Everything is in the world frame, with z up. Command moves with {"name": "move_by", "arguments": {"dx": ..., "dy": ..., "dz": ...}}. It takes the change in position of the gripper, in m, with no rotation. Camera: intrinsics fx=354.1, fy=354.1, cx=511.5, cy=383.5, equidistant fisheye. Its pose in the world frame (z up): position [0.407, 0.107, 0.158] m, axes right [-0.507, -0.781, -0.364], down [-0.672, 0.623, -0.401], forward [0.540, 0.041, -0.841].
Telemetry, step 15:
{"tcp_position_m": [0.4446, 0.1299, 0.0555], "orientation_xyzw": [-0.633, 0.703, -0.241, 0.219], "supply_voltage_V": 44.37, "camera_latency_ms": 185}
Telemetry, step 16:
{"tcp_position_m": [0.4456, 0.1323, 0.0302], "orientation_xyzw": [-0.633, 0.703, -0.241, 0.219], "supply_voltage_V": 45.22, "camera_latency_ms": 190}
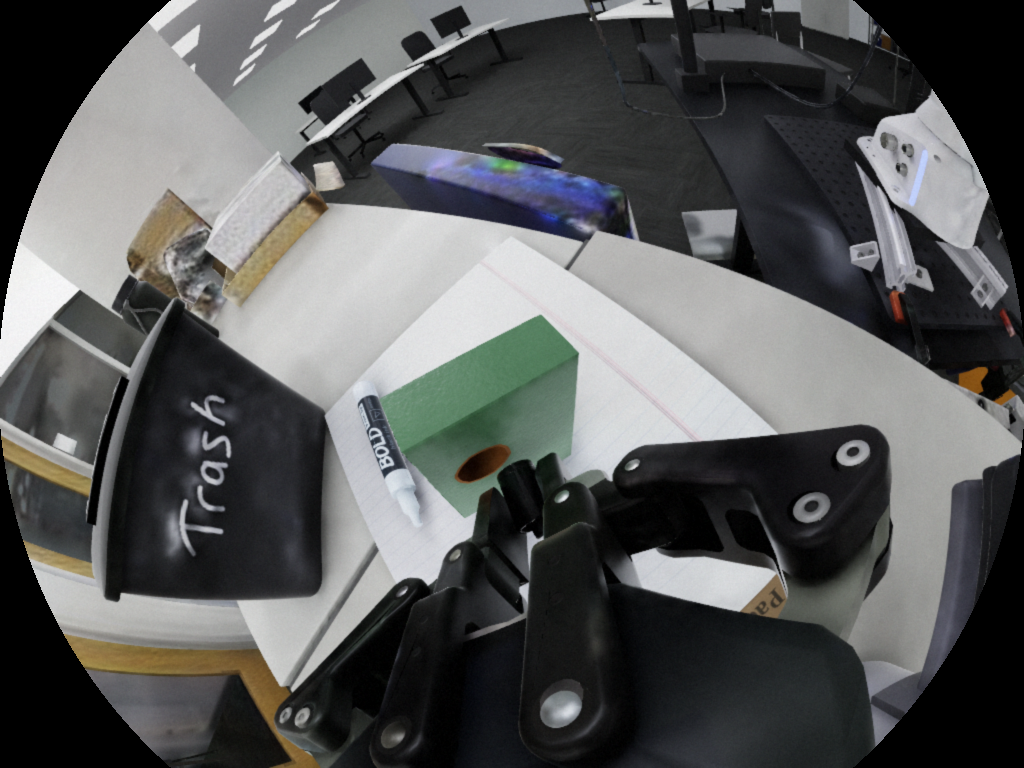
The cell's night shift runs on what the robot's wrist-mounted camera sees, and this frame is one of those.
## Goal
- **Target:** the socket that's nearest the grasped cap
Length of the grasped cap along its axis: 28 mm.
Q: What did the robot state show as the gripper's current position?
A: [0.4456, 0.1323, 0.0302]
